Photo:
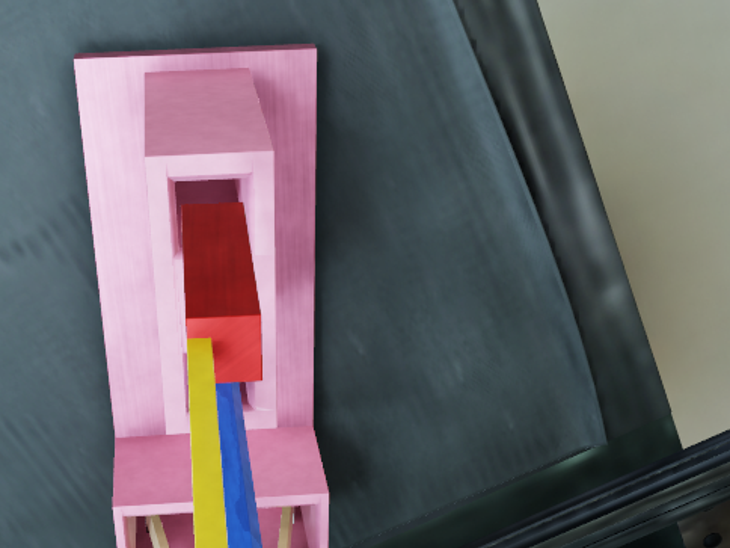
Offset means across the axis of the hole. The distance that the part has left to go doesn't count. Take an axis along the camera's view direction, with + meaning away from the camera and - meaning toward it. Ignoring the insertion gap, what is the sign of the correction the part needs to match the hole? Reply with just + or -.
+
